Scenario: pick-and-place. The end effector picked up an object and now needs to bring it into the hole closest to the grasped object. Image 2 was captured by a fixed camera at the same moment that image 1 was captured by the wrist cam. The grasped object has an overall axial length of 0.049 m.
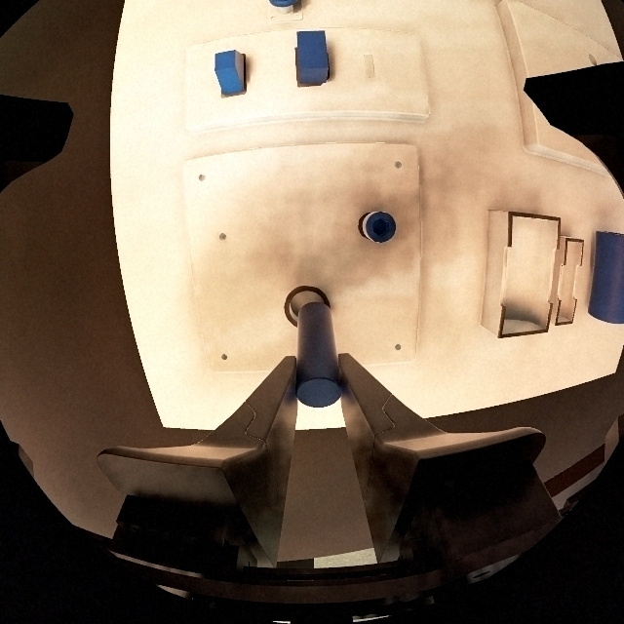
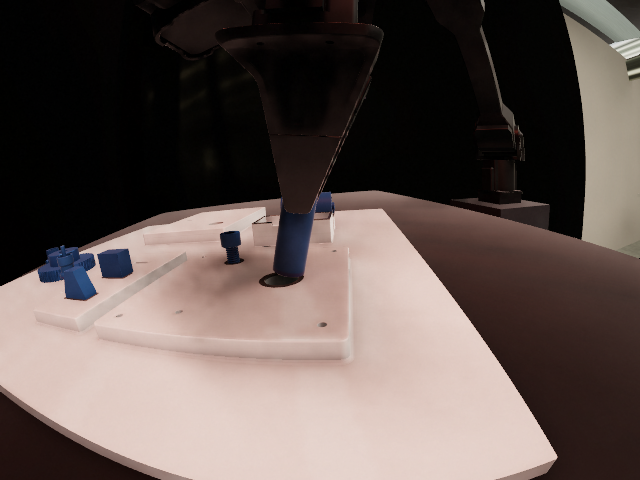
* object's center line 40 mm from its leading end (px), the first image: (317, 375)
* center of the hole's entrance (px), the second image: (281, 278)
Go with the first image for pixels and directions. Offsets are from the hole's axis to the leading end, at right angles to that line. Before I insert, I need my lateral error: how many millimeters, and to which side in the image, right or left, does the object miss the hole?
3.7 mm, right
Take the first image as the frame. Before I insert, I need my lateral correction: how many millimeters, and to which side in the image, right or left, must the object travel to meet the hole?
3.7 mm, left
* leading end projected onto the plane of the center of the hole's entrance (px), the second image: (289, 276)
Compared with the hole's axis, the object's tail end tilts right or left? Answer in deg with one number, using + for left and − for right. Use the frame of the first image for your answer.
0
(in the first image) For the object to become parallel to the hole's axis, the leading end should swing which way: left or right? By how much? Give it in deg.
0 degrees
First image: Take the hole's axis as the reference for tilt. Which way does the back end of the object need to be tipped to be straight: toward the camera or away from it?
The back end needs to be tipped toward the camera.
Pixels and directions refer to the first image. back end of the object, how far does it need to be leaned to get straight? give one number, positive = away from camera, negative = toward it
-15°
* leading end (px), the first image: (315, 315)
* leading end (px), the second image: (288, 271)
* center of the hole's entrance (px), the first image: (307, 308)
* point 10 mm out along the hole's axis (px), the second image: (279, 259)
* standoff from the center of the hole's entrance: 2.5 mm
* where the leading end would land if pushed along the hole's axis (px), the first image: (315, 314)
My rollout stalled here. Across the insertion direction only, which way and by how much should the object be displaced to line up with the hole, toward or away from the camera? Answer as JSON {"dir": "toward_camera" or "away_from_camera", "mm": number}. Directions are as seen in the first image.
{"dir": "toward_camera", "mm": 3.0}
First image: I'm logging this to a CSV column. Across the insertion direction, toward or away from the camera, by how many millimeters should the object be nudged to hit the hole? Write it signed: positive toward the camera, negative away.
3.0
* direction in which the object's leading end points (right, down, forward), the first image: [-0.02, -0.54, 0.84]
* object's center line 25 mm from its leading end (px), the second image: (296, 222)
